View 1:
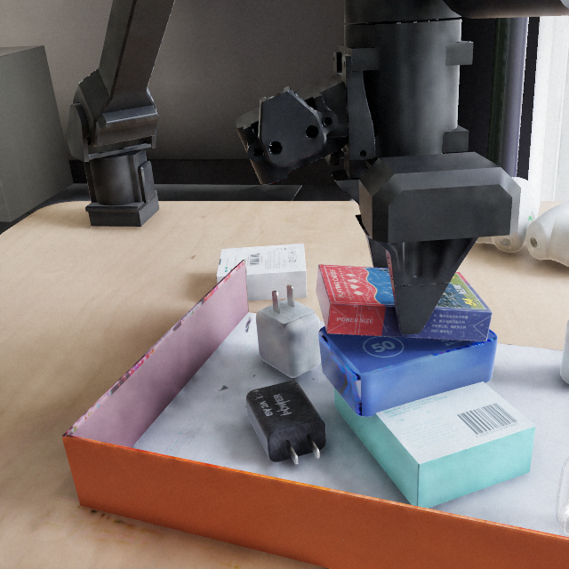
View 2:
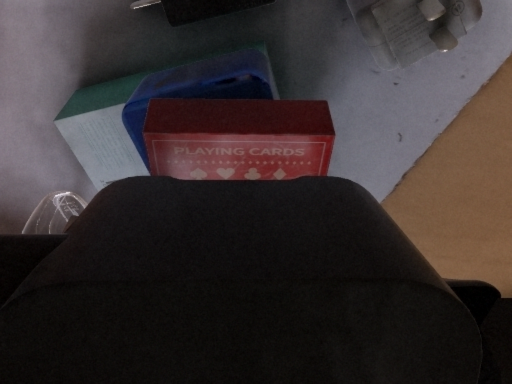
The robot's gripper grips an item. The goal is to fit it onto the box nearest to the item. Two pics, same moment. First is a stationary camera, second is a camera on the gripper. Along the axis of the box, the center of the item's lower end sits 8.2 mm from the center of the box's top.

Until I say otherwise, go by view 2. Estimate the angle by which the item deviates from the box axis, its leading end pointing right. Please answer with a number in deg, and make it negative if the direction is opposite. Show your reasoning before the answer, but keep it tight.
Leading end at (238, 189)
10 mm back along its center line: (238, 207)
If it were straight, that would be at (237, 205)
The difference has a component of 1.8 px right
At about 2.57 px/mm, that's 1.8 / 2.57 = 0.7 mm
Its back end leans asin(0.7 / 10) = 4° that way, so its leading end points left
So: -4

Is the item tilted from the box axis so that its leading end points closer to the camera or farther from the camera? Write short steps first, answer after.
If it were straight, the item would be seen about 39° from end-on
It's seen about 47° from end-on
Its back end leans 47 - 39 = 8° farther from the camera, so its leading end points closer to the camera
So: Closer

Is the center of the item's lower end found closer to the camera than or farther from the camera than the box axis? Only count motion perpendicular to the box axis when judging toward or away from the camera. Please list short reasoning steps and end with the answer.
View 2: leading end at (238, 189), box at (225, 184)
View 1: leading end at (396, 315), box at (406, 332)
Let g be the gap along the axis, d the offset away from view 2's camera, and s the offset to the right in view 2
s ≈ 5.8 mm
In view 2 it looks 1.0 mm out along the axis: 0.62 g + 0.78 d - 0.02 s = 1.0
In view 1 it looks 9.6 mm out along the axis: 0.87 g + 0.07 d + 0.49 s = 9.6
Solving: g = 8.2 mm, d = -5.1 mm
So: Closer

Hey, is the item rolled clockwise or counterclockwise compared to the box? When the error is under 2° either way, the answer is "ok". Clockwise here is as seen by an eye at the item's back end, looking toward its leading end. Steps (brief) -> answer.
Across its leading end, its midline runs from (164, 188) to (311, 189)
Matched to the box, that would run from (170, 203) to (310, 173)
So it's rolled about 17° clockwise
So: Clockwise
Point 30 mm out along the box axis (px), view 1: (406, 285)
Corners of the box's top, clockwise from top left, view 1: (313, 327), (445, 295), (504, 337), (358, 377)
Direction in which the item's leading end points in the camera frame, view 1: [-0.08, 0.93, 0.37]
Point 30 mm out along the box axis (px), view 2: (218, 234)
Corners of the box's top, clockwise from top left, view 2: (112, 108), (265, 69), (314, 246), (196, 266)
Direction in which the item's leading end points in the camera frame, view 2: [-0.03, -0.74, 0.67]
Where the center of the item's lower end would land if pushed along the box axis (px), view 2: (239, 176)
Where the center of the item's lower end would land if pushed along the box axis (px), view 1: (395, 327)

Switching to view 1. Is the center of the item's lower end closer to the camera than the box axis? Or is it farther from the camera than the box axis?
Farther

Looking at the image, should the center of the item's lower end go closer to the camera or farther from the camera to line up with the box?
Closer
